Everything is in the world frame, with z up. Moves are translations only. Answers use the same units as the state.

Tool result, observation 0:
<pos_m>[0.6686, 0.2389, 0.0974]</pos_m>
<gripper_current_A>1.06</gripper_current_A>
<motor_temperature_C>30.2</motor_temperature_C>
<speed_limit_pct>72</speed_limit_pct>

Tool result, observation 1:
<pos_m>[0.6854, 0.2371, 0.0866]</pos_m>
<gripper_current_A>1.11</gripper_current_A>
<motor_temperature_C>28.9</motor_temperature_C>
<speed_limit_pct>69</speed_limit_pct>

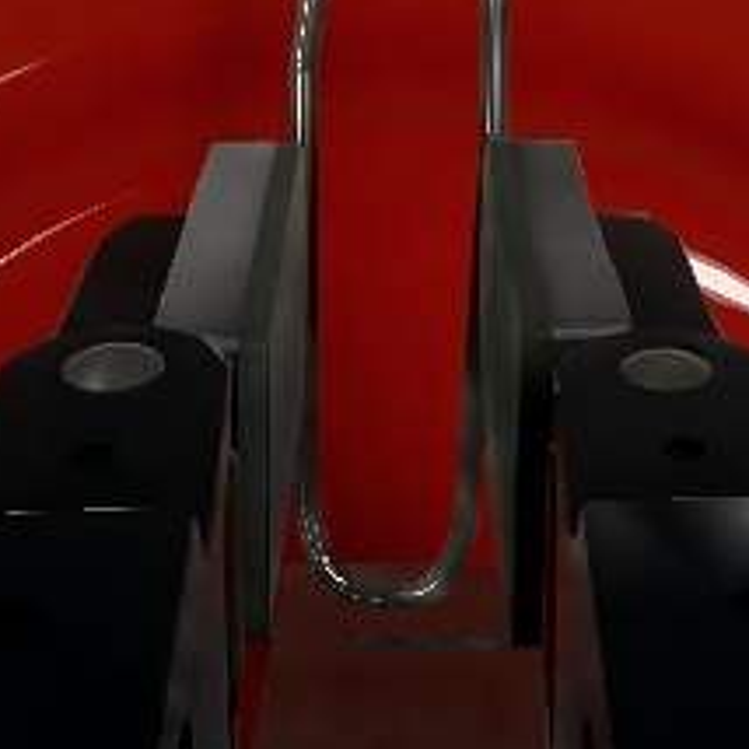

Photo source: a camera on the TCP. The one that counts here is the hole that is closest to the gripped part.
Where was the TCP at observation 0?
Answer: [0.6686, 0.2389, 0.0974]
